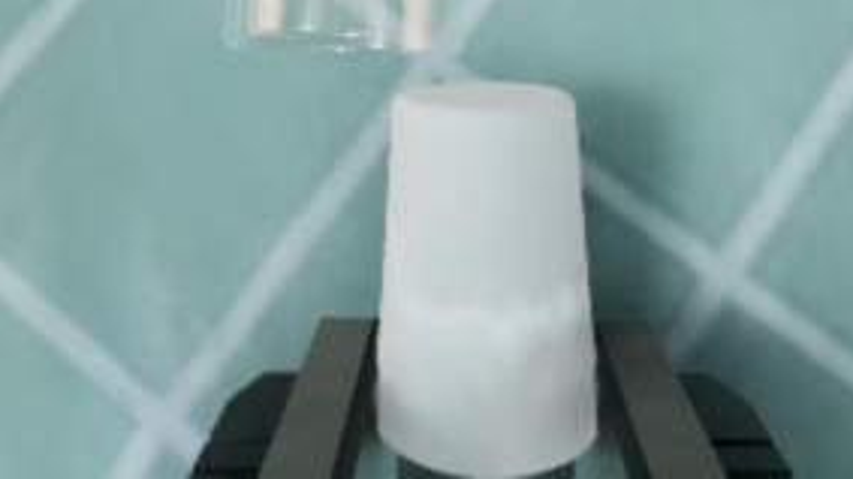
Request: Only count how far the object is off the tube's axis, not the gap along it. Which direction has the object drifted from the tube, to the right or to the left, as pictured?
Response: It has drifted to the right.
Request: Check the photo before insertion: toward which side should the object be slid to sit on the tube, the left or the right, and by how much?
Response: The left, 11.9 mm
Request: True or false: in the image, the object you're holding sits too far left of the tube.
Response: False
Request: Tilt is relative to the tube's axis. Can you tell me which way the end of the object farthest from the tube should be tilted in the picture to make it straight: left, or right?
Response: Left
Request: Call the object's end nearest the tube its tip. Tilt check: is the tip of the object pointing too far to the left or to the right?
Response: left
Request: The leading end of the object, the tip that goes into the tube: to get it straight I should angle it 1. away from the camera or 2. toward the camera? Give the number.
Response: 1
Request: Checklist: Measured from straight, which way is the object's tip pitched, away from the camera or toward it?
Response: The tip is pitched 10° toward the camera.
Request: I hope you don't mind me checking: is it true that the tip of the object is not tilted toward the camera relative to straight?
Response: No
